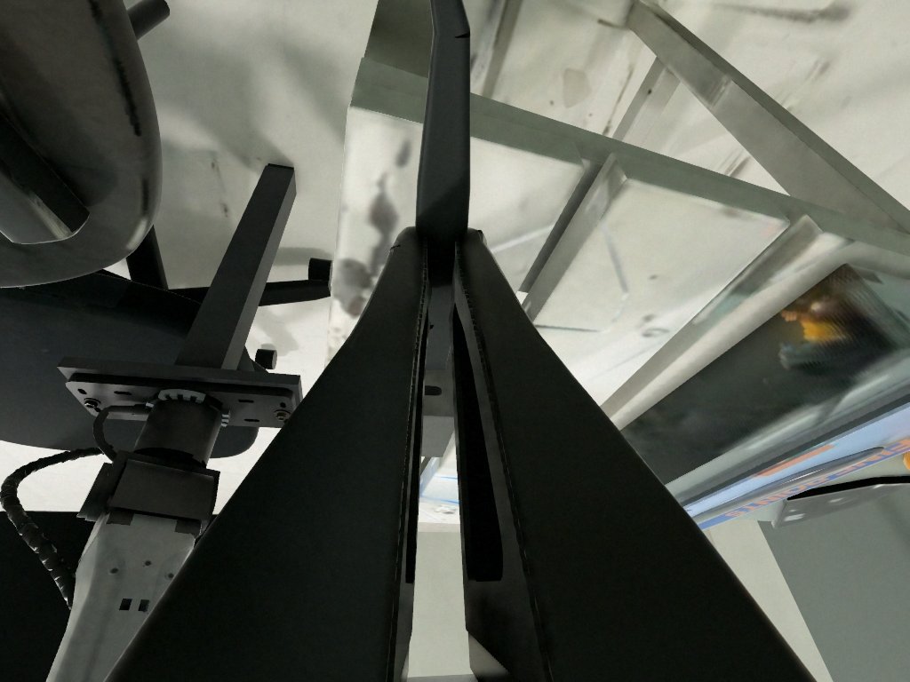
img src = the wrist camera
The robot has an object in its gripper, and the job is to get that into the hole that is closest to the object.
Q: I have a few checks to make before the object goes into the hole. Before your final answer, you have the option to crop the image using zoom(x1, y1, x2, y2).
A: zoom(370, 260, 530, 420)
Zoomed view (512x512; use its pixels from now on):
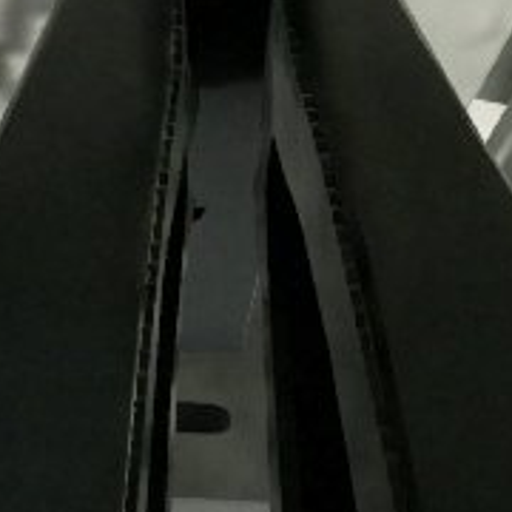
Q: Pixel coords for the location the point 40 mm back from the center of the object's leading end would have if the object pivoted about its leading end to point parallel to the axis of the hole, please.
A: (297,18)
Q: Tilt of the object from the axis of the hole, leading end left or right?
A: right
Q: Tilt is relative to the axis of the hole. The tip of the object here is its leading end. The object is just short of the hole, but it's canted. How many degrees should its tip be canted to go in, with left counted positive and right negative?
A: +6°
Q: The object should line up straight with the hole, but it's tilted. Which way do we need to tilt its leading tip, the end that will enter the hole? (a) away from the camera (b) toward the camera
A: b
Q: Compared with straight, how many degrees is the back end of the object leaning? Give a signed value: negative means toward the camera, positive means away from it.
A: -11°
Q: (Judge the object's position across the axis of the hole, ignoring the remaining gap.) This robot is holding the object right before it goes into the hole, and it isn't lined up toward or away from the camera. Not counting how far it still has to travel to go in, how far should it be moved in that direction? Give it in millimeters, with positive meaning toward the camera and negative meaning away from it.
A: +3.8 mm
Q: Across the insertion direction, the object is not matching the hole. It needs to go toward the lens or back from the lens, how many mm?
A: Toward the lens, 3.8 mm.
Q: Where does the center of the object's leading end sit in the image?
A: (205,343)
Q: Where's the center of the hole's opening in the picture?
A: (180,416)
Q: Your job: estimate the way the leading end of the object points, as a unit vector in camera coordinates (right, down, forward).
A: [-0.06, 0.51, 0.86]
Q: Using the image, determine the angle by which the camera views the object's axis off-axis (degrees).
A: 27 degrees
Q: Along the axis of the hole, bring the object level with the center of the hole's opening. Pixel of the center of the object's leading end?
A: (193,386)
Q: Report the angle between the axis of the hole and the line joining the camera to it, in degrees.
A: 34 degrees
